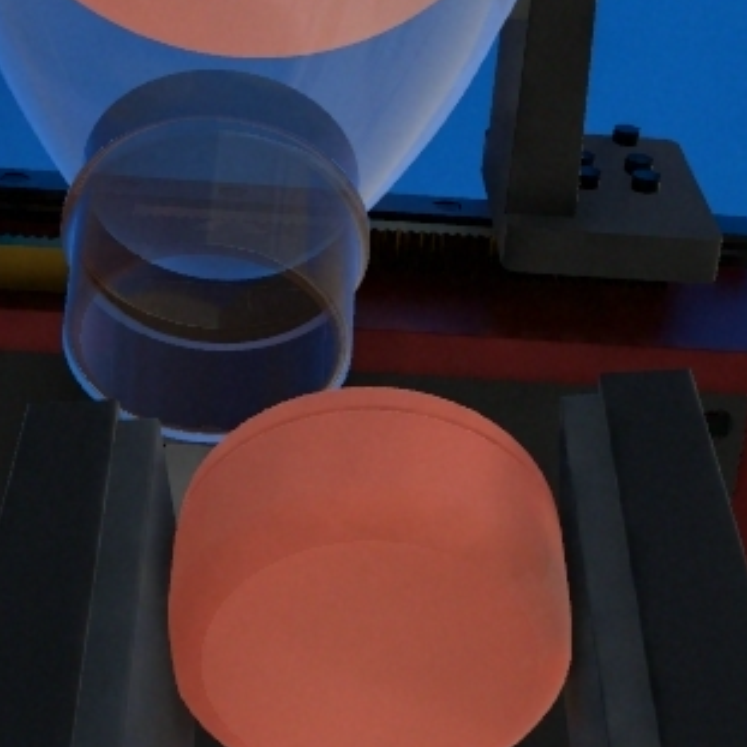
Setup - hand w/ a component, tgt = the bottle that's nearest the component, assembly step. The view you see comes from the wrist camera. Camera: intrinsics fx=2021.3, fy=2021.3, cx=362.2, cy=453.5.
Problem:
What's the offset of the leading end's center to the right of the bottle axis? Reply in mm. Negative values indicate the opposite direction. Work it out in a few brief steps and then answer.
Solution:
Leading end at [368, 532], bottle at [207, 348]
Gap along the axis ≈ 24.4 mm
Pushed straight on, it lands at [368, 311]
Its miss has a component of 158.7 px to the right
Scale that way ≈ 11.52 px/mm
Offset = 158.7 / 11.52 = 13.8 mm
=> 13.8

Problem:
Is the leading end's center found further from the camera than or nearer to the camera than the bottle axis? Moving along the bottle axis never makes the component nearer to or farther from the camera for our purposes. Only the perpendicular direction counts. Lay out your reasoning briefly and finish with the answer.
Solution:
Leading end at [368, 532], bottle at [207, 348]
Gap along the axis ≈ 24.4 mm
Pushed straight on, it lands at [368, 311]
Its miss has a component of 43.0 px nearer to the camera
Scale that way ≈ 8.05 px/mm
Offset = 43.0 / 8.05 = 5.3 mm
=> nearer

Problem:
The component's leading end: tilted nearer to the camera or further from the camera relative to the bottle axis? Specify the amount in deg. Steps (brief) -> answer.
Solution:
Leading end at [368, 532]
10 mm back along its center line: [369, 620]
If it were straight, that would be at [368, 636]
The difference has a component of 14.4 px nearer to the camera
At about 7.9 px/mm, that's 14.4 / 7.9 = 1.8 mm
Its rear end leans asin(1.8 / 10) = 10° that way, so its leading end points further from the camera
=> further, 10 degrees

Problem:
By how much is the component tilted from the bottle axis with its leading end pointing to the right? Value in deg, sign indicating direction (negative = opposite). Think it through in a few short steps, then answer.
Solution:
Leading end at [368, 532]
10 mm back along its center line: [369, 620]
If it were straight, that would be at [368, 636]
The difference has a component of 0.7 px to the left
At about 13.39 px/mm, that's 0.7 / 13.39 = 0.1 mm
Its rear end leans asin(0.1 / 10) = 1° that way, so its leading end points to the right
=> 1

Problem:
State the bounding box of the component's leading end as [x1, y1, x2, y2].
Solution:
[179, 381, 557, 666]

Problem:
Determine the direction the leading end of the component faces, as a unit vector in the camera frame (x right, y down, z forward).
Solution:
[0.00, -0.63, 0.78]

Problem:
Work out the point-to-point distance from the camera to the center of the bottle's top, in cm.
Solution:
17.8 cm

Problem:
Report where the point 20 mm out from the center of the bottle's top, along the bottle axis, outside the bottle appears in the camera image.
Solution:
[195, 525]

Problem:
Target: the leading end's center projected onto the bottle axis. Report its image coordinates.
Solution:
[192, 568]
